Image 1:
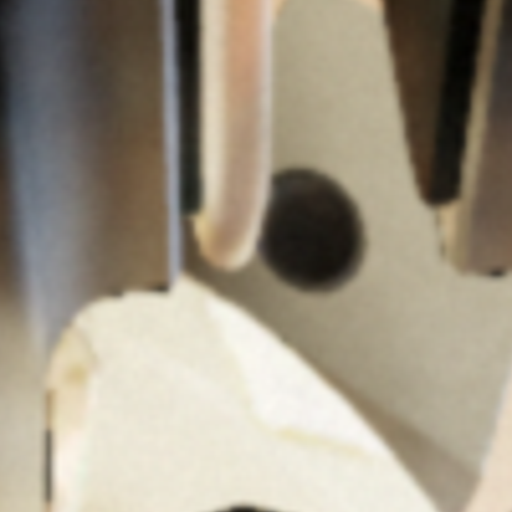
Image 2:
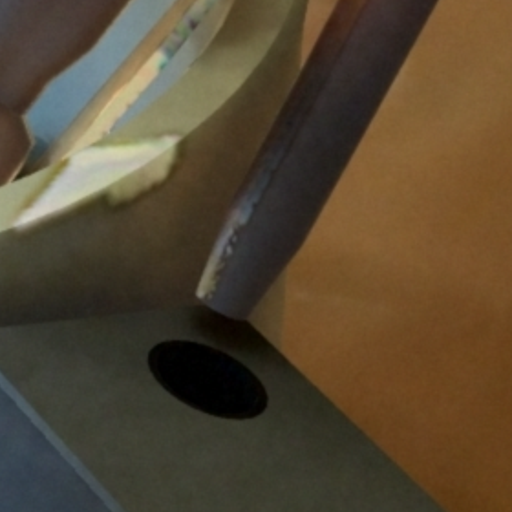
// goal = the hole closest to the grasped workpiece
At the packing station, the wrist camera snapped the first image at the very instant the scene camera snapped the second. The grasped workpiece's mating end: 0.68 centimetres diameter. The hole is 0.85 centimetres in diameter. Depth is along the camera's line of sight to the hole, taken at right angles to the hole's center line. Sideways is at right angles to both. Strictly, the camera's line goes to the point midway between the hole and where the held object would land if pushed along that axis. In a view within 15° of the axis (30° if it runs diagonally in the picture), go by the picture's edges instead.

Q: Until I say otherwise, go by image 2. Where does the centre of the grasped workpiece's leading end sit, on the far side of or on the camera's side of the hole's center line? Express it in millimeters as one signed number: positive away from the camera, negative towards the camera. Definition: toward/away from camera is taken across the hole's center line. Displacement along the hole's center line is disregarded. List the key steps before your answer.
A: Image 2: leading end at [222, 305], hole at [207, 379]
Image 1: leading end at [227, 238], hole at [308, 228]
Let g be the gap along the axis, d the offset away from image 2's camera, and s the offset to the right in image 2
s ≈ -1.5 mm
In image 2 it looks 6.1 mm out along the axis: 0.87 g + 0.49 d = 6.1
In image 1 it looks -5.9 mm across the axis (right is positive): -0.83 d - 0.56 s = -5.9
Solving: g = 2.4 mm, d = 8.1 mm
Final answer: 8.1
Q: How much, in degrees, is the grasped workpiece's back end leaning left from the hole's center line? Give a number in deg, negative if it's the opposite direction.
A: -3
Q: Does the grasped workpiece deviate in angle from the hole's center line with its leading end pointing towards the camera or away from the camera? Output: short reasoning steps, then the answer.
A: If it were straight, the grasped workpiece would be seen about 62° from end-on
It's seen about 73° from end-on
Its back end leans 73 - 62 = 11° away from the camera, so its leading end points towards the camera
Final answer: towards
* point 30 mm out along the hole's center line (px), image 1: [389, 5]
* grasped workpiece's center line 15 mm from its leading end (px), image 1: [226, 124]
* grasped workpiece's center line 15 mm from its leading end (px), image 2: [308, 147]
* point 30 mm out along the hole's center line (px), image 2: [363, 55]
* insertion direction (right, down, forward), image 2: [-0.29, 0.80, 0.52]
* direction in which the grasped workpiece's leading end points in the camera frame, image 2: [-0.40, 0.84, 0.36]
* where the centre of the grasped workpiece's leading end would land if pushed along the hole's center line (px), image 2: [211, 327]
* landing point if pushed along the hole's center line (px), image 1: [222, 255]
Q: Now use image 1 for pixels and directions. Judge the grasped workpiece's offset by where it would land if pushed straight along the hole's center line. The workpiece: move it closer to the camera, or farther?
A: Farther
